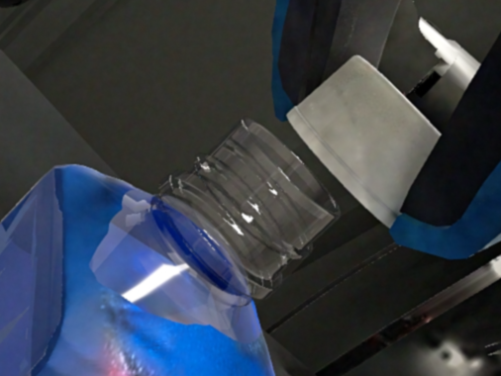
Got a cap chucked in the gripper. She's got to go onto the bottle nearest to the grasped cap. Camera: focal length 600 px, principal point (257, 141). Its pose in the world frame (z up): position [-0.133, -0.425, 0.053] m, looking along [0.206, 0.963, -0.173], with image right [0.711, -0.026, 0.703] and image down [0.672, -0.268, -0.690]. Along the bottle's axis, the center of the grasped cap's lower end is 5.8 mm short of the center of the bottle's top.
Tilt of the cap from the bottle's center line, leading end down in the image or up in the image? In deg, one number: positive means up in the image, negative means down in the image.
0
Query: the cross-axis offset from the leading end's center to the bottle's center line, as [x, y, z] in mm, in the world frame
[-13.0, -8.6, 0.0]
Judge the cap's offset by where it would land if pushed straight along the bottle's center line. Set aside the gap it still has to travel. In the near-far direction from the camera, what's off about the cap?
It's too far from the camera.
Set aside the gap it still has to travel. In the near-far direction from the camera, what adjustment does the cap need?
Move it nearer the camera.
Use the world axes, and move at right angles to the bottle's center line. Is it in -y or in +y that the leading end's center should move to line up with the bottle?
-y
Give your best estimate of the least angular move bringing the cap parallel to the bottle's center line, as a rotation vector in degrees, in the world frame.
[1, -1, 0]
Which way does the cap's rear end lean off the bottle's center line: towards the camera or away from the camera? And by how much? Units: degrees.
away, 1°
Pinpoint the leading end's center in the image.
(341, 171)
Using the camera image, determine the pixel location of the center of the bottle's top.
(292, 163)
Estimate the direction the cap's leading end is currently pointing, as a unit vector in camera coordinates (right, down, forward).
[-0.71, 0.69, 0.15]
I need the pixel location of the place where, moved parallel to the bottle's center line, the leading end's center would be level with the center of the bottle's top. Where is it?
(324, 186)
